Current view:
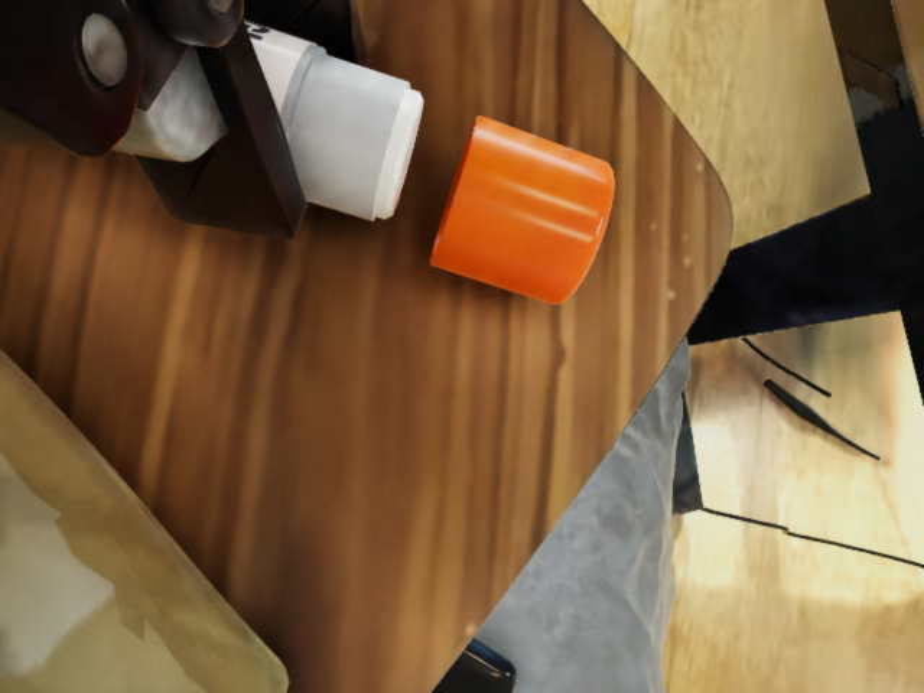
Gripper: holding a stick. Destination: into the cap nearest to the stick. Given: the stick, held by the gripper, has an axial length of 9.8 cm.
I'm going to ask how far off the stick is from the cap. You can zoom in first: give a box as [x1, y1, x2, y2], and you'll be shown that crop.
[220, 60, 500, 340]
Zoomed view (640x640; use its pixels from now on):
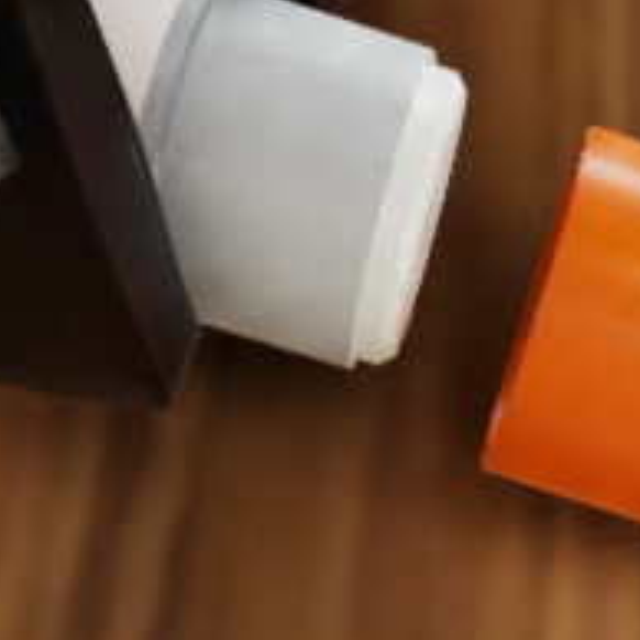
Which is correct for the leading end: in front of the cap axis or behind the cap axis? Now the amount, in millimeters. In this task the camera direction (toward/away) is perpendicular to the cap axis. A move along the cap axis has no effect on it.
Unclear from this view: probably between 6.0 mm in front and 22.0 mm behind. A closer look or another angle would help.
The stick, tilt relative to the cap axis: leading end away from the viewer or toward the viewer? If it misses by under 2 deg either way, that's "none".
none
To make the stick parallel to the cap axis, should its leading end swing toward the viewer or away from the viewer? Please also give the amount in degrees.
0 deg
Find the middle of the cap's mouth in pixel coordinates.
x=533, y=301
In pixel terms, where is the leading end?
x=432, y=227
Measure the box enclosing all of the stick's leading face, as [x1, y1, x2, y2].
[392, 77, 472, 368]
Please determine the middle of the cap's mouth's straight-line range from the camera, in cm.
11.6 cm
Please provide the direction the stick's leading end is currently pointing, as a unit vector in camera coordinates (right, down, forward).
[0.96, 0.27, 0.11]
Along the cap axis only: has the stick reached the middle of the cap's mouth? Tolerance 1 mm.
no
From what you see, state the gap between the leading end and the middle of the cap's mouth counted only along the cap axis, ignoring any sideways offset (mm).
9.2
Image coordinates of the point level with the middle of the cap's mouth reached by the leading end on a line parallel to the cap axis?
x=544, y=266
